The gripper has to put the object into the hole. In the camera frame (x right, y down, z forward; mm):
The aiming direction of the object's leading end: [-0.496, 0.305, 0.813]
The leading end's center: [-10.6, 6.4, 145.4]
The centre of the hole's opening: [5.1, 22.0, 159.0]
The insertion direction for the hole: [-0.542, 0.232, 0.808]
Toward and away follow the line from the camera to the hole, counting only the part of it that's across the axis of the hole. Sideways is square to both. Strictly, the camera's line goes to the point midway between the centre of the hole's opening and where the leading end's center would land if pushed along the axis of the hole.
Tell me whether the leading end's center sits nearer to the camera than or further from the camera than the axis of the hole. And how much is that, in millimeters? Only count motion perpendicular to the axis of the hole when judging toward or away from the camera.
nearer, 17 mm

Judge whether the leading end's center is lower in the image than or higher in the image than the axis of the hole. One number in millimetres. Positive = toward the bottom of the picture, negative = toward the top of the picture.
-18

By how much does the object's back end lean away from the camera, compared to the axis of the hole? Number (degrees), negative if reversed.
-1

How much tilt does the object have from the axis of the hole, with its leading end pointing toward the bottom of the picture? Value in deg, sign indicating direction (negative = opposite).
5
